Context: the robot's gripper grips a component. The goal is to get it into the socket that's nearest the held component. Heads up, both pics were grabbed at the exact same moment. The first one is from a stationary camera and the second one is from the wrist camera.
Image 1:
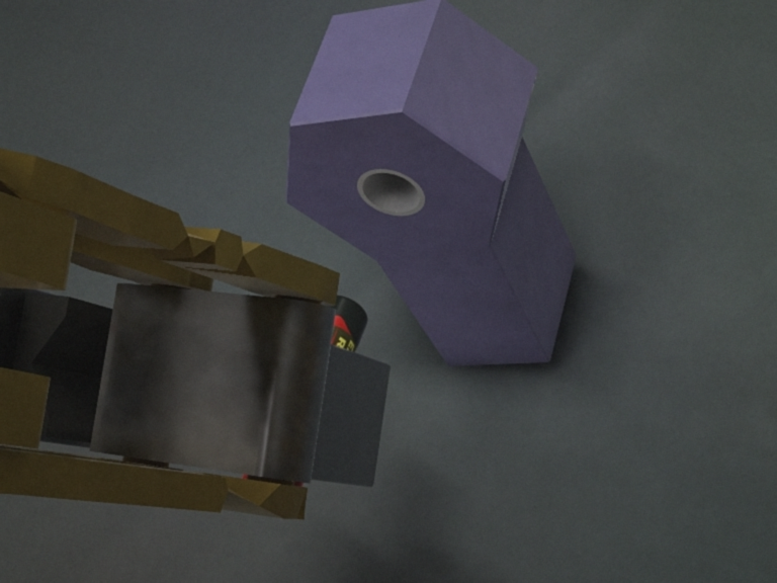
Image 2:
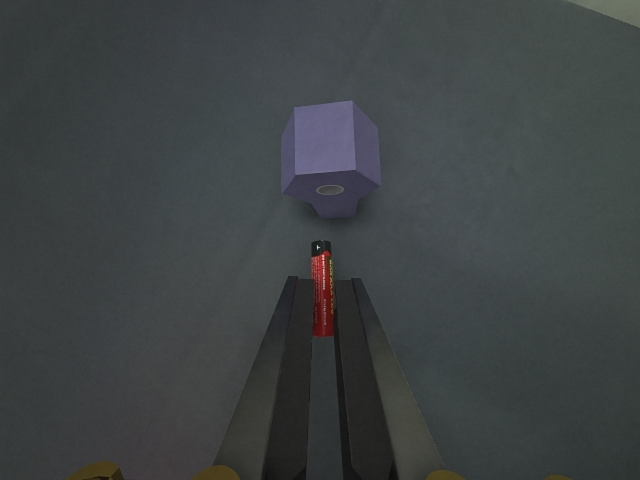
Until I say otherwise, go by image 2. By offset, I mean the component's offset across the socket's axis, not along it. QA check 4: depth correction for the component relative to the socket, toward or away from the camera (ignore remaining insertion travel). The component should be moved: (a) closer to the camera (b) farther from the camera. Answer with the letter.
a
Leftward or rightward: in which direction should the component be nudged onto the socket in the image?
Rightward
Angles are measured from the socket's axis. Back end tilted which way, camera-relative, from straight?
Toward the camera.
